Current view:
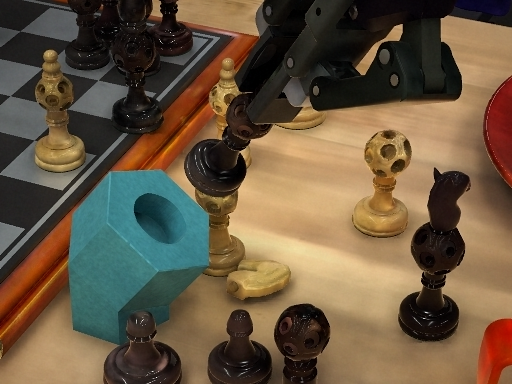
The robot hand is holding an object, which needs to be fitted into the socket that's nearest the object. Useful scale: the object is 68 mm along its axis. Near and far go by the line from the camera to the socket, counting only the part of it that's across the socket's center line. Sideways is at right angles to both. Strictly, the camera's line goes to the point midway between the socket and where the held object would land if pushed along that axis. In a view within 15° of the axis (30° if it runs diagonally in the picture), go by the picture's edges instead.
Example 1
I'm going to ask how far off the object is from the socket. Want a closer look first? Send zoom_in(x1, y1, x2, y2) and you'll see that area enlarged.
zoom_in(80, 30, 330, 280)
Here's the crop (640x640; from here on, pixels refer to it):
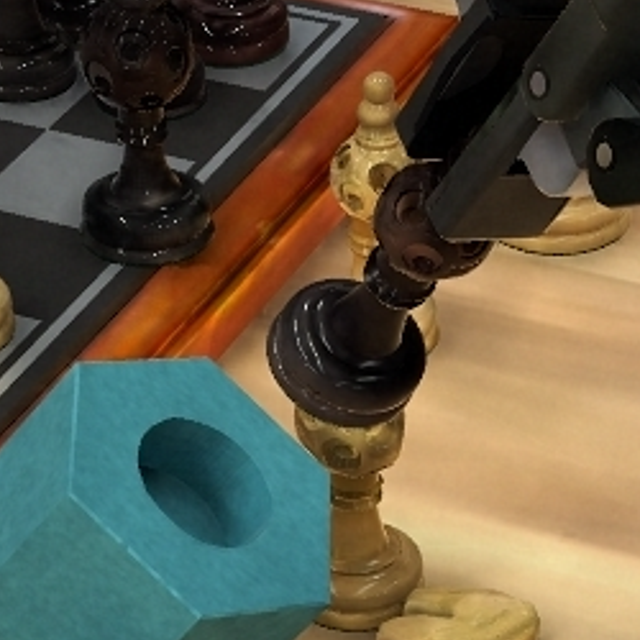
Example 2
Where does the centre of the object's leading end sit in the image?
(338, 365)
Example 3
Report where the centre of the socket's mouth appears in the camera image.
(205, 482)
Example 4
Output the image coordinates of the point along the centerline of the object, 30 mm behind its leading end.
(404, 265)
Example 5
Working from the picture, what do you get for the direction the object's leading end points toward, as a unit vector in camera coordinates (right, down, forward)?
[-0.40, 0.56, 0.73]
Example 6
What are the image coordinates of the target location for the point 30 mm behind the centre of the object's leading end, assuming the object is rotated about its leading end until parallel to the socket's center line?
(435, 264)
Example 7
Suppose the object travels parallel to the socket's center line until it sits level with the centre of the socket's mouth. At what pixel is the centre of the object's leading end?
(195, 514)
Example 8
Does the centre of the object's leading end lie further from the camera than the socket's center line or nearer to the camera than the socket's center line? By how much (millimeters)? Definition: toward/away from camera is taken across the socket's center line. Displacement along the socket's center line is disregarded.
Nearer, 8.7 mm
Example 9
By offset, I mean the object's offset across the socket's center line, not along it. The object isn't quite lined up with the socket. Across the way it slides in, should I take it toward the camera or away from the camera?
away
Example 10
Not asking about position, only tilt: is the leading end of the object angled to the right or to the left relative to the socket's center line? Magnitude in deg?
Right, 7 deg
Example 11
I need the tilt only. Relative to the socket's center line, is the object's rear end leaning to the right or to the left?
Left
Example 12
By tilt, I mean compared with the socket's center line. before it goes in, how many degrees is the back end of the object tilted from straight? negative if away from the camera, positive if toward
+10°
